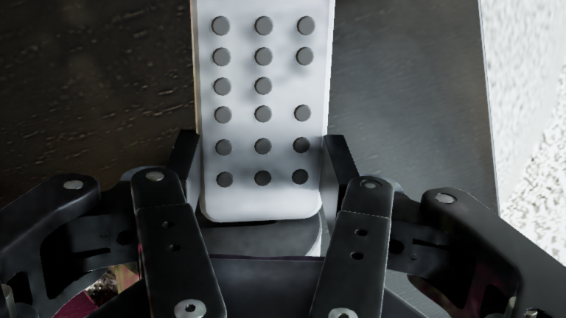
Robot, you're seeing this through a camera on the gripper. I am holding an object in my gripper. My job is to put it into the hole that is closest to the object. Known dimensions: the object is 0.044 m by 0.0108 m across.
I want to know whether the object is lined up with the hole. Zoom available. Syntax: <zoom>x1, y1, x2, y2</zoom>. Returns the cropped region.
<zoom>120, 0, 430, 310</zoom>
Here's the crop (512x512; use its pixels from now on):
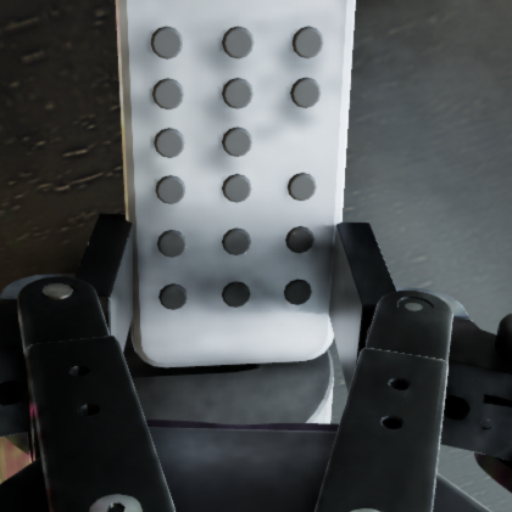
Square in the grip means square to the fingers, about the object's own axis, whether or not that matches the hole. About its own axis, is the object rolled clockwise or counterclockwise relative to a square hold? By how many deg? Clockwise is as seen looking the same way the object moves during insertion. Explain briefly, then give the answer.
Across its leading end, its midline runs from (146, 360) to (318, 352)
Square in the fingers, that would run from (146, 356) to (319, 356)
So it's rolled about 5° counterclockwise
Final answer: 5 deg counterclockwise
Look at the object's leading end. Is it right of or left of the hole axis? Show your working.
Leading end at (233, 356), hole at (161, 360)
Gap along the axis ≈ 0.9 mm
Pushed straight in, it lands at (233, 359)
Its miss has a component of 71.8 px right
Scale that way ≈ 4.53 px/mm
Offset = 71.8 / 4.53 = 15.8 mm
Final answer: right
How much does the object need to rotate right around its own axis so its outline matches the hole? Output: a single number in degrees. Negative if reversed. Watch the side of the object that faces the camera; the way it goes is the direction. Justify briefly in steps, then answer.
Across its leading end, its midline runs from (146, 360) to (318, 352)
Matched to the hole, that would run from (146, 359) to (318, 352)
So it's rolled about 0°
Final answer: 0
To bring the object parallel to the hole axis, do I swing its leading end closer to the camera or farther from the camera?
farther
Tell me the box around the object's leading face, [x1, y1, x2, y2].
[146, 342, 318, 370]
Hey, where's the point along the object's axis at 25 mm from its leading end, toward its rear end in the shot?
(234, 253)
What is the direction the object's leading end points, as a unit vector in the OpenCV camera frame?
[-0.02, 0.91, 0.42]
